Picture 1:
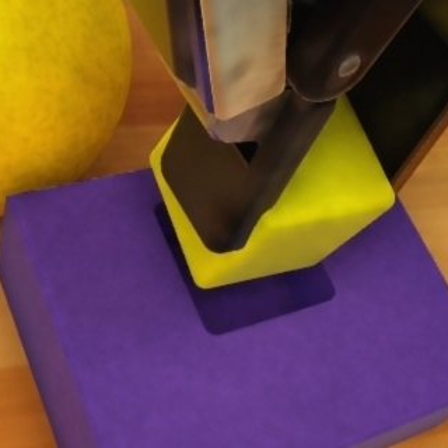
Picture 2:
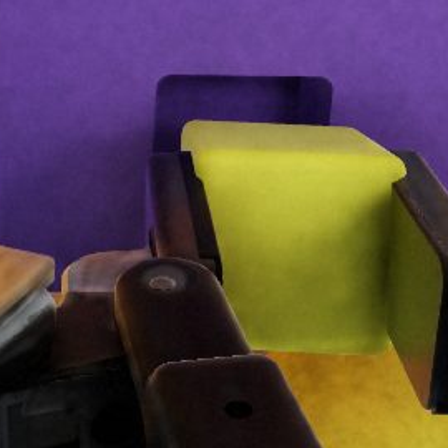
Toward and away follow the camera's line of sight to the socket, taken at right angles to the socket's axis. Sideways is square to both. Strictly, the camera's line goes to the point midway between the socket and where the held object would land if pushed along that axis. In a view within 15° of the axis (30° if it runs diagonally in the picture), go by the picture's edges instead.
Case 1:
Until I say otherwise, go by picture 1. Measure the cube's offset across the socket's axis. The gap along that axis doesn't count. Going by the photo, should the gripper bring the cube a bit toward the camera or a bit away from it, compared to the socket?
A bit toward the camera, 1.4 mm.

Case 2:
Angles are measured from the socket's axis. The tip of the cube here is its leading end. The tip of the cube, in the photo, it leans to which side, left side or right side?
left

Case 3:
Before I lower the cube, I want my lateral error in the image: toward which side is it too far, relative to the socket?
The left.

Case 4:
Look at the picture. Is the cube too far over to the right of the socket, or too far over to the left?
left

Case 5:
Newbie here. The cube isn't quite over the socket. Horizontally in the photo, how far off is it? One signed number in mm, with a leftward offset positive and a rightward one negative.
+6.4 mm
